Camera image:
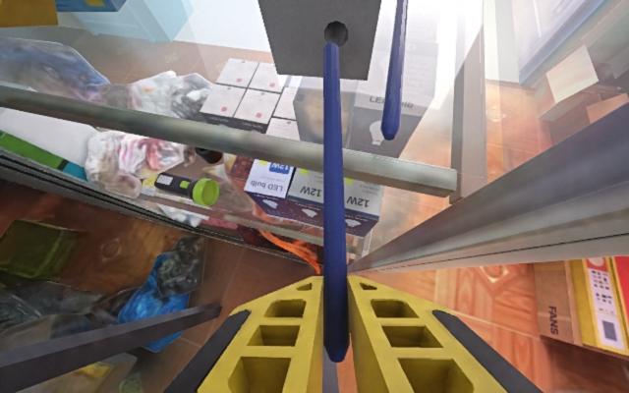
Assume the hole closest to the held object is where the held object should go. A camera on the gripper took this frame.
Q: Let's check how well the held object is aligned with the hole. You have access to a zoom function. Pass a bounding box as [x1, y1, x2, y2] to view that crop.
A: [250, 0, 410, 160]
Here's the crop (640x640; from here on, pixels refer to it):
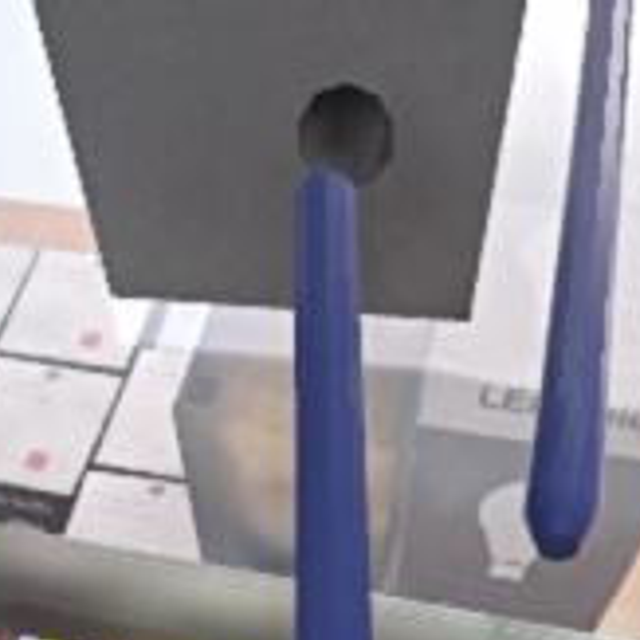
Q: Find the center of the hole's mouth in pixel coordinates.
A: (345, 139)
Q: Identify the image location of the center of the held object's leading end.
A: (325, 199)
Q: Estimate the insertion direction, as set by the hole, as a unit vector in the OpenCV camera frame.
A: [0.19, -0.92, 0.34]
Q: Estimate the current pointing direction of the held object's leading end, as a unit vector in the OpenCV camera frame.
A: [0.00, -0.99, 0.17]
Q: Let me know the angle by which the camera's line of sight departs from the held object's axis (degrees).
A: 46
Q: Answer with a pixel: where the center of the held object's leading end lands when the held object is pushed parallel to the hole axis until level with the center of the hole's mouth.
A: (348, 98)
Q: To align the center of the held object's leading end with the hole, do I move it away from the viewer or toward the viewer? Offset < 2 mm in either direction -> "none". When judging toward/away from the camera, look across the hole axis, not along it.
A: Away
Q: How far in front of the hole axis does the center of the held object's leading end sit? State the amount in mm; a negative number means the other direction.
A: 5
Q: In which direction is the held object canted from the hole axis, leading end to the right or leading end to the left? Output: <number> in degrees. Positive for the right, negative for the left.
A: -12
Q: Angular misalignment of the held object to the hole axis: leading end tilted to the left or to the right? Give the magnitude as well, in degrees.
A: 12° left
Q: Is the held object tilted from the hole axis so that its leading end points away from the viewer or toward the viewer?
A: Toward
